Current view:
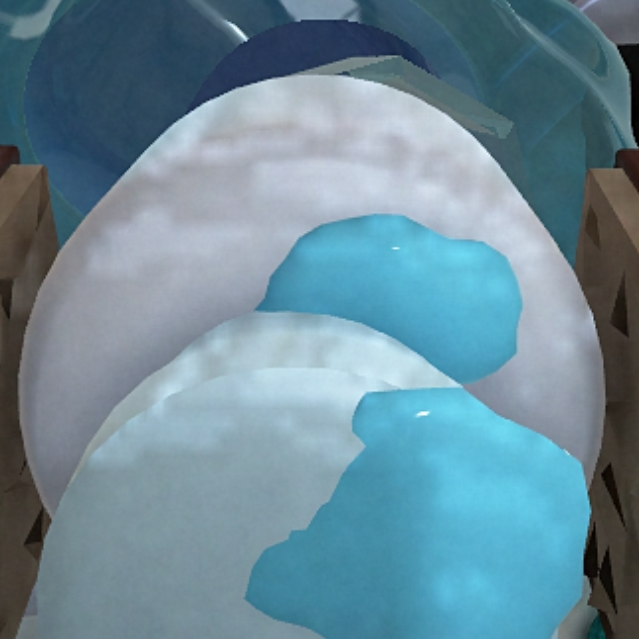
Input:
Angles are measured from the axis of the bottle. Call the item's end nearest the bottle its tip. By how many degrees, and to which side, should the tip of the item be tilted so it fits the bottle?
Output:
8.6° to the left
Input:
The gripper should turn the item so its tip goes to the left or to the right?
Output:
So the tip goes to the left.
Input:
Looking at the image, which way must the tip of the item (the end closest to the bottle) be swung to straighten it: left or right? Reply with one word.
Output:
left
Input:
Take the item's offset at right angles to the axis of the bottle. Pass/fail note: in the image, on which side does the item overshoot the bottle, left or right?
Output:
Left
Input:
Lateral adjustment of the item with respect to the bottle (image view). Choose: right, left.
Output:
Right
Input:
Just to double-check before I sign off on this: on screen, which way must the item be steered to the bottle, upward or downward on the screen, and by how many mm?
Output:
Upward, 3.9 mm
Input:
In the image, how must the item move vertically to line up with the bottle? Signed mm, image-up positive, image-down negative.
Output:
+3.9 mm
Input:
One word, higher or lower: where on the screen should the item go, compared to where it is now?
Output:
higher
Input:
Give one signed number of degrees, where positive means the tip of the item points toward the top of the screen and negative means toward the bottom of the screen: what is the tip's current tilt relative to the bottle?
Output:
5.0
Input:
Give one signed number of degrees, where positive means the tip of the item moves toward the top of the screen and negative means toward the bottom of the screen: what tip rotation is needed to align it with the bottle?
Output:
-5.0
